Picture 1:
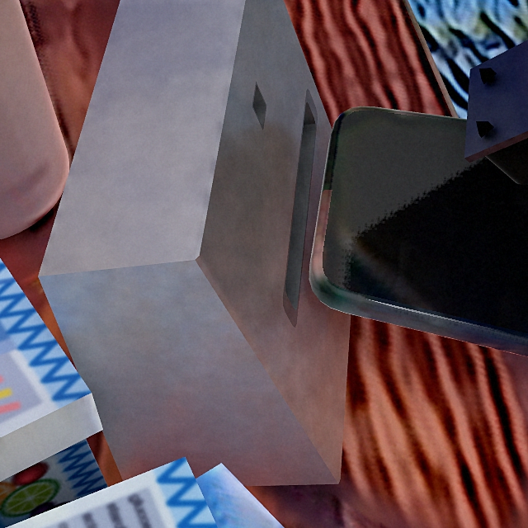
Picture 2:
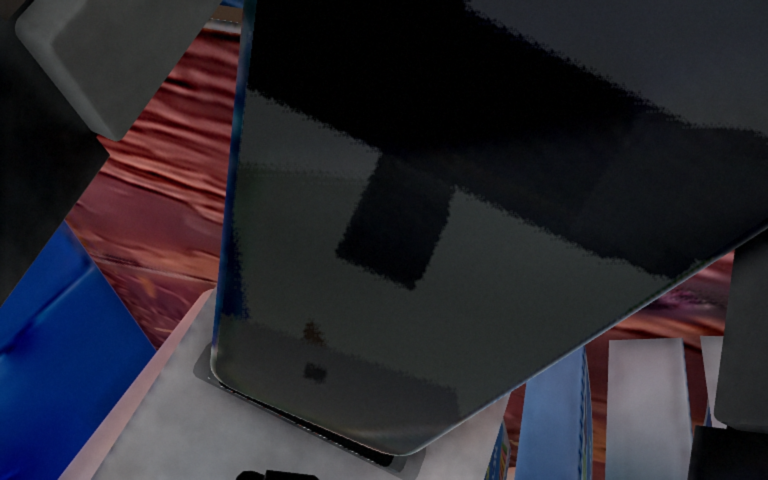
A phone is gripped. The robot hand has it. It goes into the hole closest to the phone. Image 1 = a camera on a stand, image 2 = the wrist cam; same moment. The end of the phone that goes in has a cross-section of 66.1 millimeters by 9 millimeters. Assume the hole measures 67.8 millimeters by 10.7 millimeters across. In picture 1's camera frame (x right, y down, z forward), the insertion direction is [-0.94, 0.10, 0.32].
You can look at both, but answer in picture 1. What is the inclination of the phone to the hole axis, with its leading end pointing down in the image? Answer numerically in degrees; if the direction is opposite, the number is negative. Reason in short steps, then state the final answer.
Leading end at [320, 197]
50 mm back along its center line: [500, 229]
If it were straight, that would be at [507, 174]
The difference has a component of 55.1 px down in the image
At about 3.77 px/mm, that's 55.1 / 3.77 = 14.6 mm
Its tail end leans asin(14.6 / 50) = 17° that way, so its leading end points up in the image
Answer: -17
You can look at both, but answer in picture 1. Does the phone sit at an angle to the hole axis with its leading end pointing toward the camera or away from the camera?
Toward
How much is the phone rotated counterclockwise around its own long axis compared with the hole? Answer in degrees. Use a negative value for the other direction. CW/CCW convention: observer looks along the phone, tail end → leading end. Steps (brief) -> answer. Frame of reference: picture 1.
Across its leading end, its midline runs from [307, 283] to [332, 120]
Matched to the hole, that would run from [308, 279] to [331, 125]
So it's rolled about 4° counterclockwise
Answer: 4
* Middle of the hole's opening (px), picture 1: [301, 199]
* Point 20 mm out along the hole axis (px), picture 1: [372, 191]
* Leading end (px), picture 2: [311, 410]
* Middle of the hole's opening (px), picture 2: [310, 410]
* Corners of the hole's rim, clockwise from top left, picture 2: [223, 346], [414, 441], [400, 475], [204, 378]
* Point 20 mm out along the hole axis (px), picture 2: [312, 408]
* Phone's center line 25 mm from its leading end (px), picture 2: [334, 373]
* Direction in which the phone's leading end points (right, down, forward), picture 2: [-0.36, 0.64, 0.68]
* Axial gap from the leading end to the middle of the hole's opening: 5.3 mm
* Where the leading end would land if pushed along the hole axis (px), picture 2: [310, 410]
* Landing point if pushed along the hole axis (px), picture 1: [301, 199]
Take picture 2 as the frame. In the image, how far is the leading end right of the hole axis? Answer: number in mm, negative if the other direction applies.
0.1
